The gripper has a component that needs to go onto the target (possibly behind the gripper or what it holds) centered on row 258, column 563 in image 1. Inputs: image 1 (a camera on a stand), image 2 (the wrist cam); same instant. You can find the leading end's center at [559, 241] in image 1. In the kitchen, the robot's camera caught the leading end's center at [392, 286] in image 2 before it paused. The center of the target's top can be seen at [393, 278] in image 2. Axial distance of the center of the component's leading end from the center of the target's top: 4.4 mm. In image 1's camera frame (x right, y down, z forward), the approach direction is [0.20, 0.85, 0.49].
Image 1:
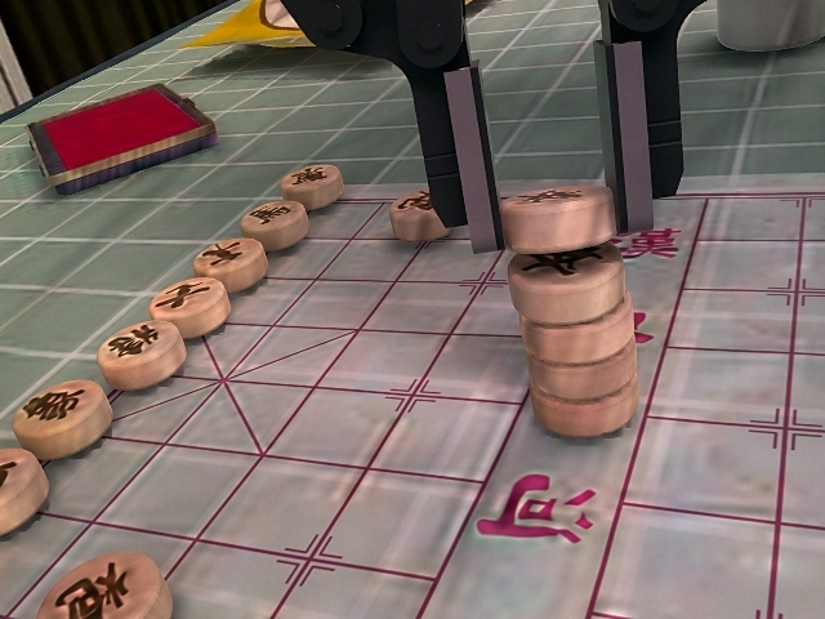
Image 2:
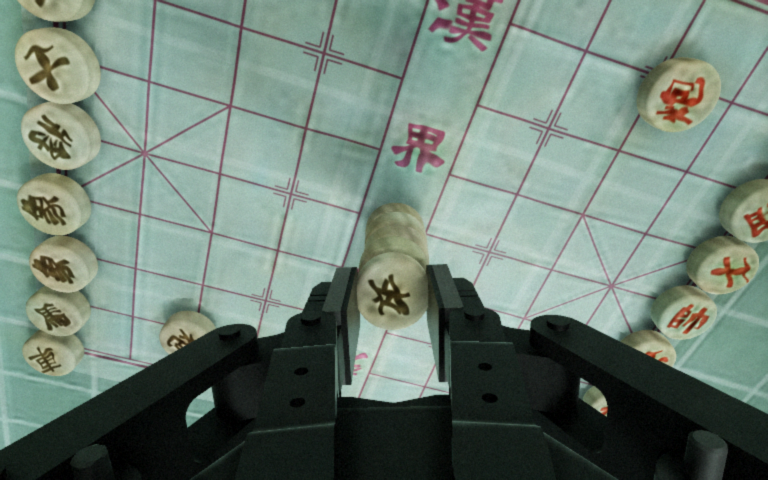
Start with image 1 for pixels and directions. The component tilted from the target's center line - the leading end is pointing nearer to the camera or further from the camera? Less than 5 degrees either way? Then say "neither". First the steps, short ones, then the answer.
Leading end at [559, 241]
10 mm back along its center line: [554, 195]
If it were straight, that would be at [554, 198]
The difference has a component of 5.2 px further from the camera
At about 1.96 px/mm, that's 5.2 / 1.96 = 2.7 mm
Its rear end leans asin(2.7 / 10) = 16° that way, so its leading end points nearer to the camera
Final answer: Nearer
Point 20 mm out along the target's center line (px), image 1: [552, 173]
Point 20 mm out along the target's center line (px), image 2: [393, 313]
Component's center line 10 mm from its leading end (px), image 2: [392, 295]
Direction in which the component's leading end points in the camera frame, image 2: [0.01, -0.22, 0.98]
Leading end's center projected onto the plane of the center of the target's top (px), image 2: [392, 279]
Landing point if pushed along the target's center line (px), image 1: [562, 259]
